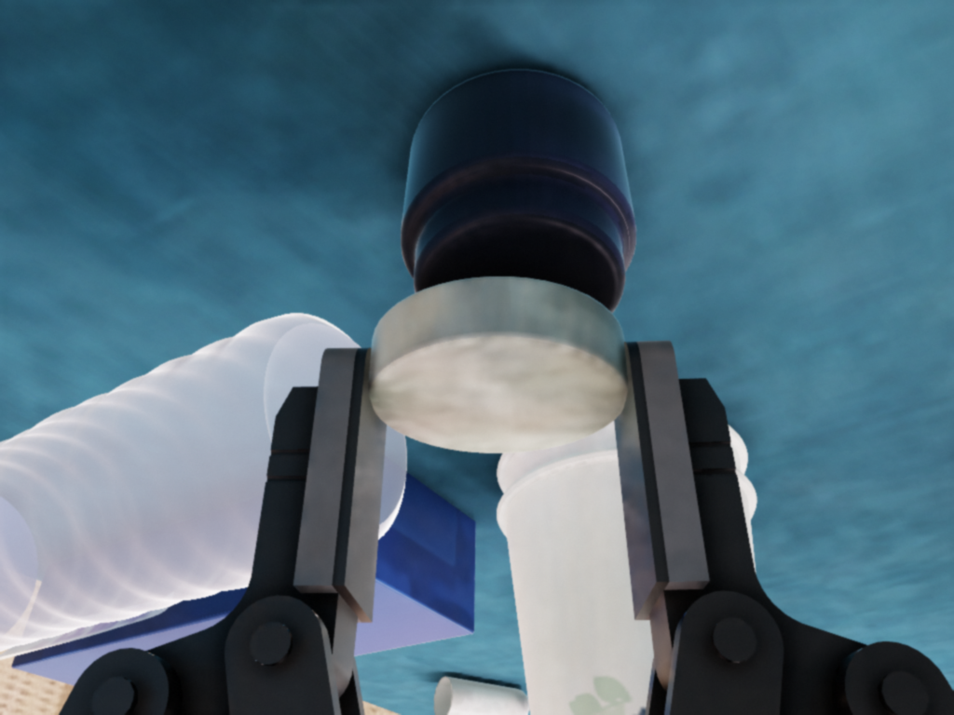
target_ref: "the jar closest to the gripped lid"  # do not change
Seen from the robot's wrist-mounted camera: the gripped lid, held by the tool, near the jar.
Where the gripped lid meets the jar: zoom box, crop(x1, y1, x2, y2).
crop(330, 130, 770, 570)
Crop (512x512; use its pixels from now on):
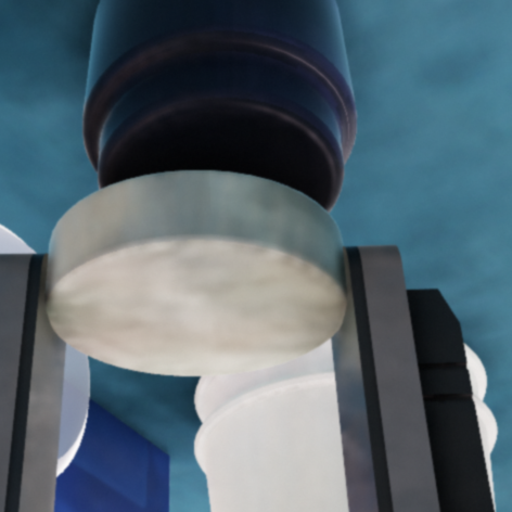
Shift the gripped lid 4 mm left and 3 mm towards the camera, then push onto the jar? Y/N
No. That move goes the wrong way. Tilt the gripped lid's back end 8 degrees towards the camera, pivoting on its leading end. Move the gripped lid 4 mm right and 3 mm towards the camera. Then slide it straight on.
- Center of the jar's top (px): (220,190)
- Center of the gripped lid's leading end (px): (195,252)
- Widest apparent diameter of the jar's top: 244 px
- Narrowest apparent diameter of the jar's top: 165 px
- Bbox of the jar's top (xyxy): [98, 99, 343, 265]
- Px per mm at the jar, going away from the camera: 4.8
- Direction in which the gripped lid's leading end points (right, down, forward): [0.00, -0.87, 0.50]
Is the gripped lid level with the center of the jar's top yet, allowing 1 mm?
No
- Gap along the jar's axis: 8 mm
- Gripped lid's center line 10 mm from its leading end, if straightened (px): (195,311)
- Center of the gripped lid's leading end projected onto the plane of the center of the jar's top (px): (195,206)
